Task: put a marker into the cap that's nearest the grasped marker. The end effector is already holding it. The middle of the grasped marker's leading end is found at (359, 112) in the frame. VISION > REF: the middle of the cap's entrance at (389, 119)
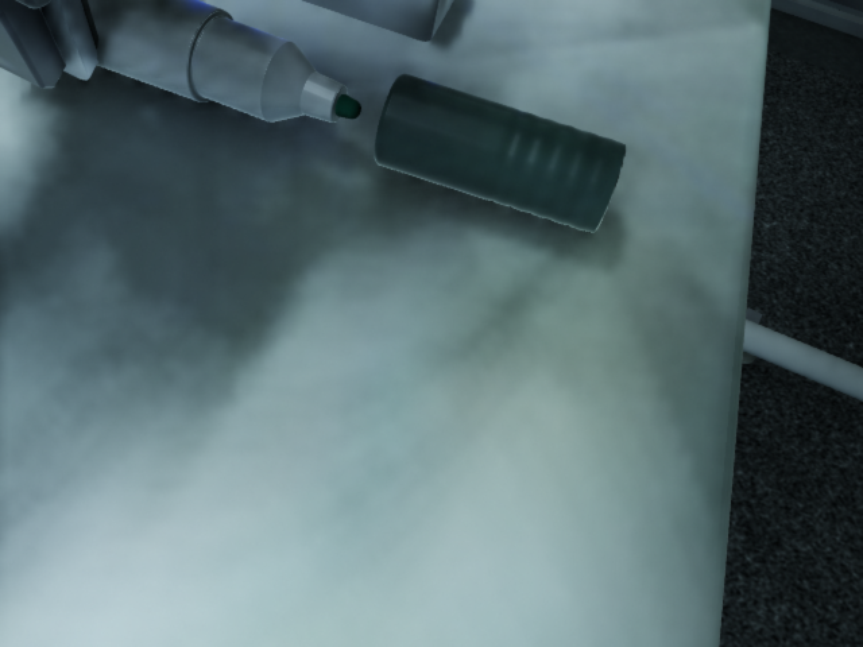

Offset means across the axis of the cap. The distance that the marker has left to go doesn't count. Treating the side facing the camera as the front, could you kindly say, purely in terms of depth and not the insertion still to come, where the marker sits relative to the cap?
In front of it
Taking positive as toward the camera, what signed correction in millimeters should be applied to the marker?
-2.1 mm
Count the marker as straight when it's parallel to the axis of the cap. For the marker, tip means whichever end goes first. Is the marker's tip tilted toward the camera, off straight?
Yes.
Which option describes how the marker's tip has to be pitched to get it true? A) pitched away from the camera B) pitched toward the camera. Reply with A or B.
A
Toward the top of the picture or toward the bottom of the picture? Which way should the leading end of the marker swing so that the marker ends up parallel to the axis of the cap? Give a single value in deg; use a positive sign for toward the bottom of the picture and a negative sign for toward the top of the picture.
-3
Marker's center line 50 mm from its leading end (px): (122, 22)
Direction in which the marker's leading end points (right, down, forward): [0.92, 0.38, -0.13]
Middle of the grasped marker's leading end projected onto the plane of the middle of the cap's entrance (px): (386, 120)
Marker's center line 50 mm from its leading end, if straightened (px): (108, 30)
